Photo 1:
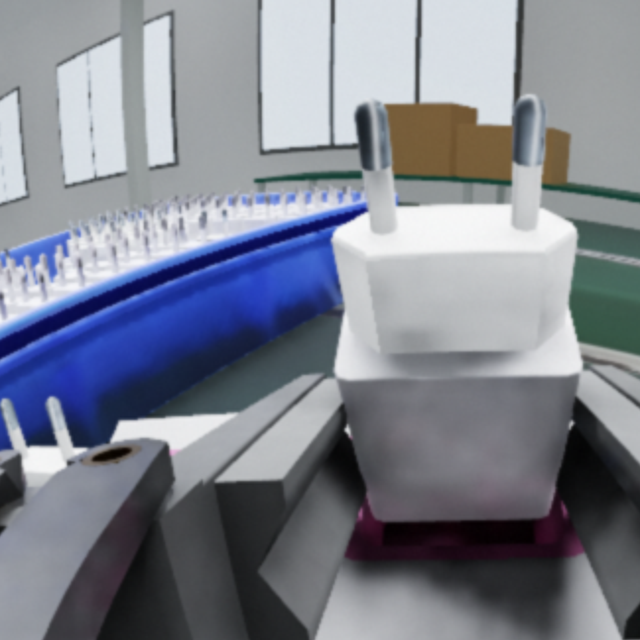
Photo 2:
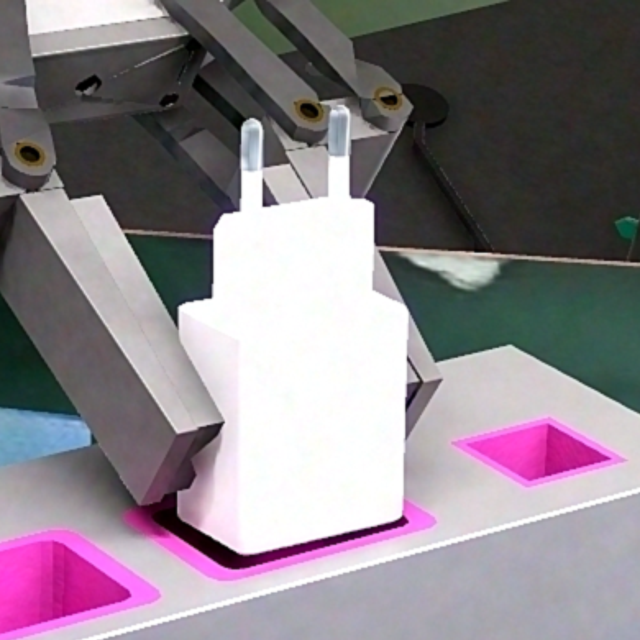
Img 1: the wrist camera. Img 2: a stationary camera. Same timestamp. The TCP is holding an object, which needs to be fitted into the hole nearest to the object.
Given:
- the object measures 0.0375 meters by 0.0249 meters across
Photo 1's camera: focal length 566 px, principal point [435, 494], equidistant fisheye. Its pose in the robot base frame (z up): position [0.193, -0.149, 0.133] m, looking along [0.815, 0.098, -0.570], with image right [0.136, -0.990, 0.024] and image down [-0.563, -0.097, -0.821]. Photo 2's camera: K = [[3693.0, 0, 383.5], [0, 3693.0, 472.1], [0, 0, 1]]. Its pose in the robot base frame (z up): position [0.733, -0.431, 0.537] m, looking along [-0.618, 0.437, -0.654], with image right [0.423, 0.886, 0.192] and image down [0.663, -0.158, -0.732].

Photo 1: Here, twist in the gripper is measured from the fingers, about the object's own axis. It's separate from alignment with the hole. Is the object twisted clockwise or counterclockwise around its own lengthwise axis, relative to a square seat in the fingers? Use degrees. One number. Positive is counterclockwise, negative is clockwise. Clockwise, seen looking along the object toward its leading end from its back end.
0
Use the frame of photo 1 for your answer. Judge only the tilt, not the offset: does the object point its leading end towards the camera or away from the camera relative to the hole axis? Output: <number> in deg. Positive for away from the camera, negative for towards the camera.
+3
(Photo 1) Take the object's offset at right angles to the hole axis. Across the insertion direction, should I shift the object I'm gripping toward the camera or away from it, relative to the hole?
I should shift it toward the camera.
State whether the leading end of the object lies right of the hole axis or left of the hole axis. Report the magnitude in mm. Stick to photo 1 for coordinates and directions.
left, 0.4 mm
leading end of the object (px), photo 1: [460, 472]
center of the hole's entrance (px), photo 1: [461, 485]
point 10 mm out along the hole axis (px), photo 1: [462, 456]
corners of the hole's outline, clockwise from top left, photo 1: [368, 436], [550, 433], [567, 542], [359, 546]
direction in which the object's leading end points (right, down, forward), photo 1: [0.05, 0.54, 0.84]
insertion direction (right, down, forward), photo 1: [0.02, 0.58, 0.81]
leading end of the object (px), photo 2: [289, 518]
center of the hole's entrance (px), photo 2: [280, 518]
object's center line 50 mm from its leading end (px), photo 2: [294, 268]
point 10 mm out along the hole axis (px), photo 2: [281, 471]
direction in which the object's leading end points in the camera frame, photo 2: [-0.02, 0.94, 0.35]
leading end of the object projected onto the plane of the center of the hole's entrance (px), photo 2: [289, 523]
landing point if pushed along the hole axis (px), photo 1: [460, 475]
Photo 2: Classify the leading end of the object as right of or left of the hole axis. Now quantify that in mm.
right, 1.8 mm
